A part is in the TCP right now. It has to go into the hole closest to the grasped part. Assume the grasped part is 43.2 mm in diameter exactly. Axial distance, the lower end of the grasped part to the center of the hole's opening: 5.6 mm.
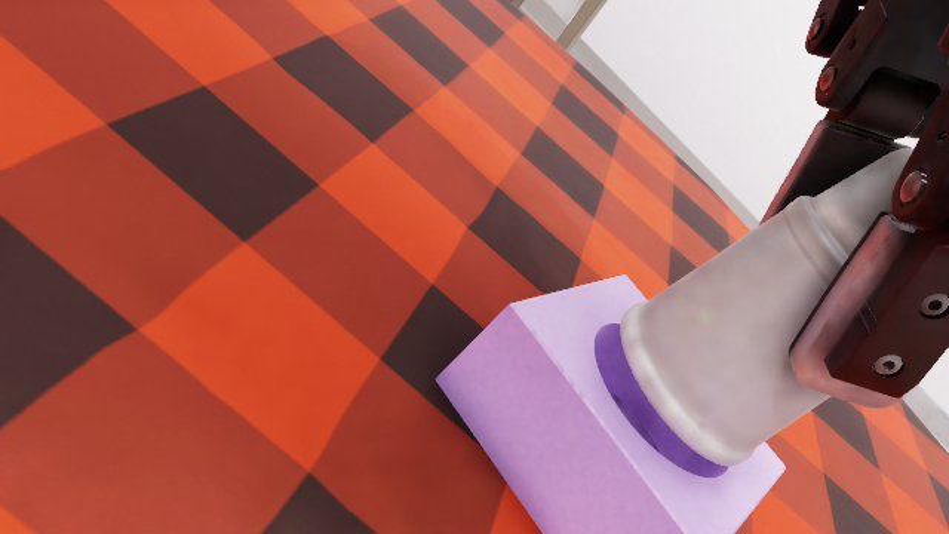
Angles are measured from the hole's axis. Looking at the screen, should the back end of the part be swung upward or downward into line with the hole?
upward
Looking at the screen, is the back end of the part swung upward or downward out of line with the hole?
downward
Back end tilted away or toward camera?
away
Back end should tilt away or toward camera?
toward
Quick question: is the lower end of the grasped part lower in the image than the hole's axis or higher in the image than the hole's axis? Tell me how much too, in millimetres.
0.6 mm lower
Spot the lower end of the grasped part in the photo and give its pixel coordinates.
[681, 384]
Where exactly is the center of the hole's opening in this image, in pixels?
[663, 396]
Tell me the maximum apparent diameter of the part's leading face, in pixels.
189
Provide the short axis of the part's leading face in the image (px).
69
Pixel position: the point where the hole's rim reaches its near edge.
[629, 423]
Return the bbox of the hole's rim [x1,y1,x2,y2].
[594, 323, 730, 477]
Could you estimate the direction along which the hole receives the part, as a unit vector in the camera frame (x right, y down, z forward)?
[-0.59, 0.64, 0.48]
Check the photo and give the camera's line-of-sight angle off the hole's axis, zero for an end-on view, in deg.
65
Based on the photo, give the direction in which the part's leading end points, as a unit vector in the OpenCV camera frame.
[-0.65, 0.59, 0.47]
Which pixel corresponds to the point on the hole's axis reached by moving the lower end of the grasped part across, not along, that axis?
[680, 382]
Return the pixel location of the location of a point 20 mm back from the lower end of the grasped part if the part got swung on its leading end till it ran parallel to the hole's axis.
[745, 333]
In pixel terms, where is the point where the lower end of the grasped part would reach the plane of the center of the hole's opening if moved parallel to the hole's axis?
[664, 398]
